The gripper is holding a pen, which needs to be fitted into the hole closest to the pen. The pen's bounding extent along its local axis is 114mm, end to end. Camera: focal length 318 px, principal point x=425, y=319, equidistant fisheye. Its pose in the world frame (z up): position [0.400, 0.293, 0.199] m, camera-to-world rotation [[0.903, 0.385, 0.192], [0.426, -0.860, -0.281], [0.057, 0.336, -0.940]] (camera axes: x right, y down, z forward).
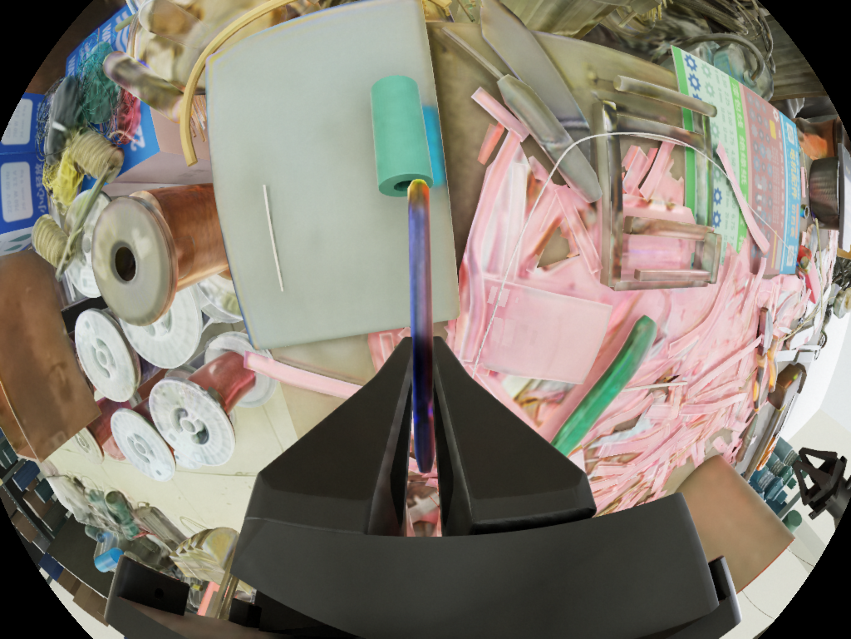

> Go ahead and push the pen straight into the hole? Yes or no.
No. Swing the pen's rear end 6° to the right, pivoting on its leading end. Move the pen 5.0 mm to the left and 4.5 mm away from the viewer. Then slide it straight in.
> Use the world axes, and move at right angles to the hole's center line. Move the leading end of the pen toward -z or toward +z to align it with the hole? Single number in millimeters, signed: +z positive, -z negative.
-4.3
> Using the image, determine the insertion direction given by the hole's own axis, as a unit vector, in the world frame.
[-0.49, 0.80, -0.35]
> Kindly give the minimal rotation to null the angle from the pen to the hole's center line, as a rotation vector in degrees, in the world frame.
[-2, 1, 5]
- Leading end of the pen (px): x=418, y=181
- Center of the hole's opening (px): x=406, y=186
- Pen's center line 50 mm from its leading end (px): x=421, y=309
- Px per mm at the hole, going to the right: 2.5
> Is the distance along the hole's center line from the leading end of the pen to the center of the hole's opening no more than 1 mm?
Yes
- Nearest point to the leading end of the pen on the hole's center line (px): x=406, y=188
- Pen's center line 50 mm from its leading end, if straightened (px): x=434, y=308
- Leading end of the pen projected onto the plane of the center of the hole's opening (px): x=418, y=179
